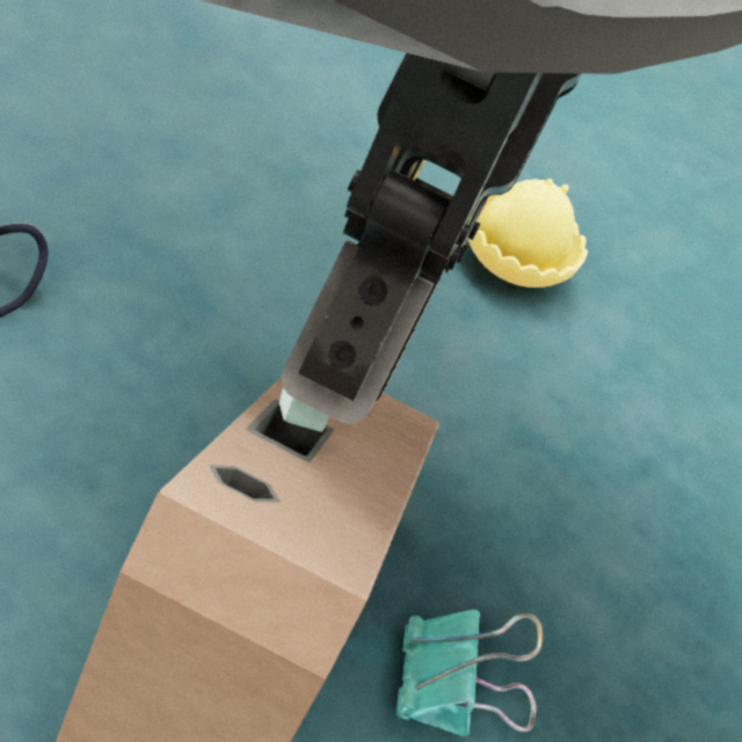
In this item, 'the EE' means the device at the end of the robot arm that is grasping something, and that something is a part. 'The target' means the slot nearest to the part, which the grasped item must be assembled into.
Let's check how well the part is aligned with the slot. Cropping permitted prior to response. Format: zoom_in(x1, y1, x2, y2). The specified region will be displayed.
zoom_in(220, 370, 350, 500)
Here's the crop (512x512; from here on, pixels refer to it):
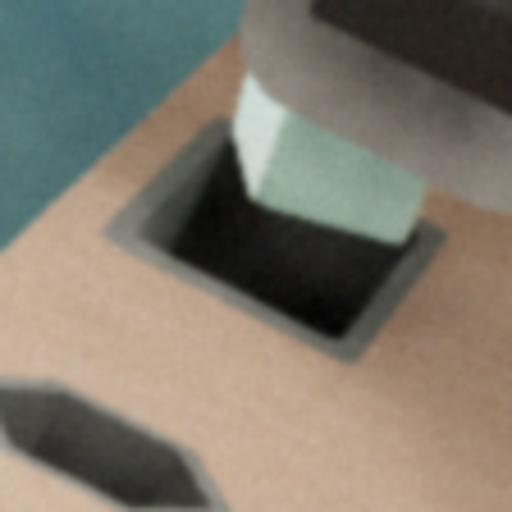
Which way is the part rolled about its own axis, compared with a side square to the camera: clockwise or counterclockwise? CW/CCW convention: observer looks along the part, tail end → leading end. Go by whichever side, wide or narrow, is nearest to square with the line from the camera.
counterclockwise
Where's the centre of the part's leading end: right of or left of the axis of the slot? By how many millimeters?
right, 0.5 mm
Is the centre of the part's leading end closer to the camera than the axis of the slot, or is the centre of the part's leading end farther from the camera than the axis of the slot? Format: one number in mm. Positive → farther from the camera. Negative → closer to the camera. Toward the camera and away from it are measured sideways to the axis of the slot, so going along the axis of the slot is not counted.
-0.1
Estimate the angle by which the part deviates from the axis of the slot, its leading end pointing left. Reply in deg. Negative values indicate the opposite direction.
-9
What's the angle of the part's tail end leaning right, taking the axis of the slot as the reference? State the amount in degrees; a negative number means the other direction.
-9
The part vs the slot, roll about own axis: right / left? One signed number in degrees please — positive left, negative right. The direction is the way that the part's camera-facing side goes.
-13
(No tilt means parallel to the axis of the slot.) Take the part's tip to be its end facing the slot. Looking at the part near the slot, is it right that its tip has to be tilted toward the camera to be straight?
No
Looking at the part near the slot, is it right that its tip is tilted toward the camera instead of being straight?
Yes
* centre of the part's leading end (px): (316, 184)
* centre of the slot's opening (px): (282, 234)
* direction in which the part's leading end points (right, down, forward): [-0.30, 0.95, 0.14]
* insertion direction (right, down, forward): [-0.44, 0.87, 0.21]
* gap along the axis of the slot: 3.8 mm
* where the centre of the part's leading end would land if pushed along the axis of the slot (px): (289, 238)
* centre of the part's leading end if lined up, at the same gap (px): (308, 180)
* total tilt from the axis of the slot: 10 degrees
